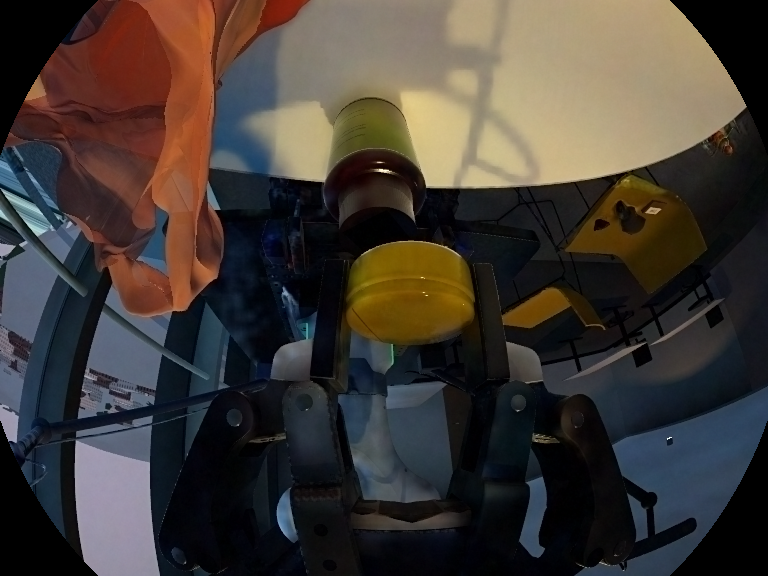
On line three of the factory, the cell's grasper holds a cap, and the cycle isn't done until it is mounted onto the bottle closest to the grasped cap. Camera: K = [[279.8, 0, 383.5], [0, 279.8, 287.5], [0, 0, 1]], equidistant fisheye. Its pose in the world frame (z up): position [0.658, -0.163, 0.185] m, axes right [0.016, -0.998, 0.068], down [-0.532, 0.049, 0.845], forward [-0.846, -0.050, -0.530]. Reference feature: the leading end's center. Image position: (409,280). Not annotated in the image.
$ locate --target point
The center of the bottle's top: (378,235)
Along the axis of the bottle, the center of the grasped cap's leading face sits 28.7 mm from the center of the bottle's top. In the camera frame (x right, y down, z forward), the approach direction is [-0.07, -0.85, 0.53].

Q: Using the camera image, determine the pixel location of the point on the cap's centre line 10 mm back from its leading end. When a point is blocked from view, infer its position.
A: (410,307)
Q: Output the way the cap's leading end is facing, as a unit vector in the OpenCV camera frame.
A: [0.04, -0.86, 0.51]
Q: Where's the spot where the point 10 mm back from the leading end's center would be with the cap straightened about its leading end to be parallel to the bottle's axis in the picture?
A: (413,306)
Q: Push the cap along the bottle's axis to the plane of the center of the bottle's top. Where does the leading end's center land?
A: (400,219)
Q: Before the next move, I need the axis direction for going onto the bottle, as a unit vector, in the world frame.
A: [0.00, 0.00, -1.00]
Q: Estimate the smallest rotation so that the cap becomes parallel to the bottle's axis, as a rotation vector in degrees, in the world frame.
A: [6, 1, 0]
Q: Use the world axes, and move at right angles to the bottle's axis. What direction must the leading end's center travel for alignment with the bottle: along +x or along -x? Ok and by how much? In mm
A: 9.1 mm -x
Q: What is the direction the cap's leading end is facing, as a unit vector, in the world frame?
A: [0.02, -0.11, -0.99]
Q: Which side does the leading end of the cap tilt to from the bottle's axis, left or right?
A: Right
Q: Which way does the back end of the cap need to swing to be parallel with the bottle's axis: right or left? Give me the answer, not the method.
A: Right
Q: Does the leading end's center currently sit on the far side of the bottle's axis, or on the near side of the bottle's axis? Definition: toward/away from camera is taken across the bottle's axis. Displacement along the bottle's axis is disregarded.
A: Near side
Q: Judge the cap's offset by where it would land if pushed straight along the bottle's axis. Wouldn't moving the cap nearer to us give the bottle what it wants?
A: No
